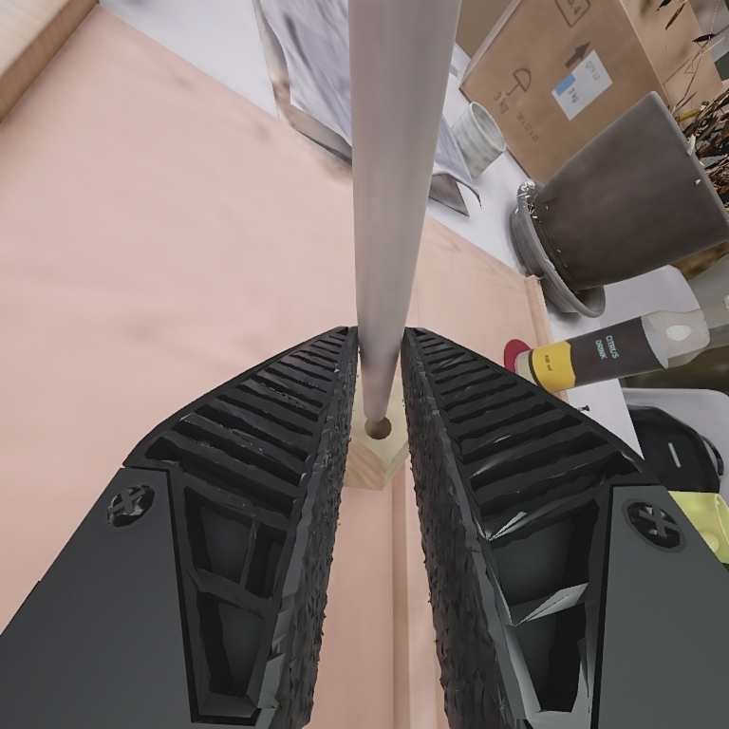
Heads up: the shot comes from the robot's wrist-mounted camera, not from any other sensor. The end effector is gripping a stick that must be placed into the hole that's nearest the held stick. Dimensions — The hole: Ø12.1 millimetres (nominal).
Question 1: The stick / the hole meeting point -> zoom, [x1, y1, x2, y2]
[310, 340, 430, 460]
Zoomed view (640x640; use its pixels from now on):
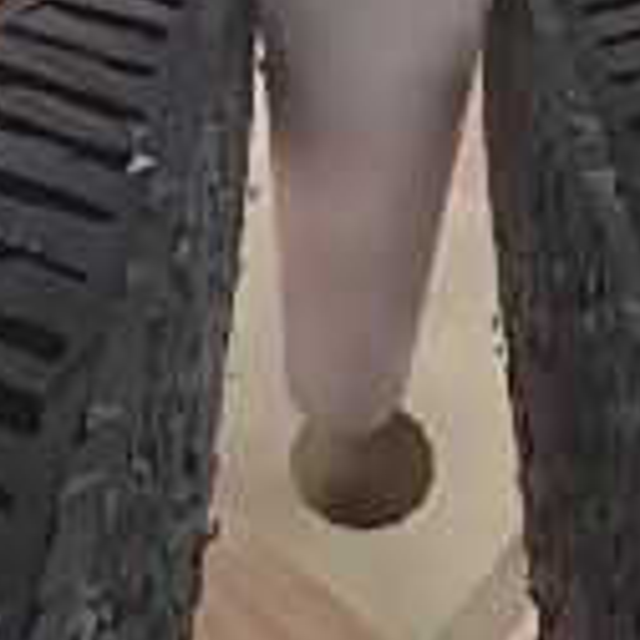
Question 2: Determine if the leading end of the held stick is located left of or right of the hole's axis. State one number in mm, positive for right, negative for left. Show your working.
Leading end at (344, 403), hole at (362, 462)
Gap along the axis ≈ 13.7 mm
Pushed straight in, it lands at (337, 480)
Its miss has a component of 23.1 px left
Scale that way ≈ 12.17 px/mm
Offset = 23.1 / 12.17 = 1.9 mm
Answer: -1.9
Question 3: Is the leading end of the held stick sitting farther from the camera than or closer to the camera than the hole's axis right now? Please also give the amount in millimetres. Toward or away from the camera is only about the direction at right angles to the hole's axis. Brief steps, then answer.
Leading end at (344, 403), hole at (362, 462)
Gap along the axis ≈ 13.7 mm
Pushed straight in, it lands at (337, 480)
Its miss has a component of 20.4 px closer to the camera
Scale that way ≈ 11.22 px/mm
Offset = 20.4 / 11.22 = 1.8 mm
Answer: 1.8 mm closer
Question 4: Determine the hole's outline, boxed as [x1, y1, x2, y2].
[290, 397, 434, 530]
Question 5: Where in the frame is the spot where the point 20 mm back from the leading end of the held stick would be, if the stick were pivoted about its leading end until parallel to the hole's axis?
(355, 260)
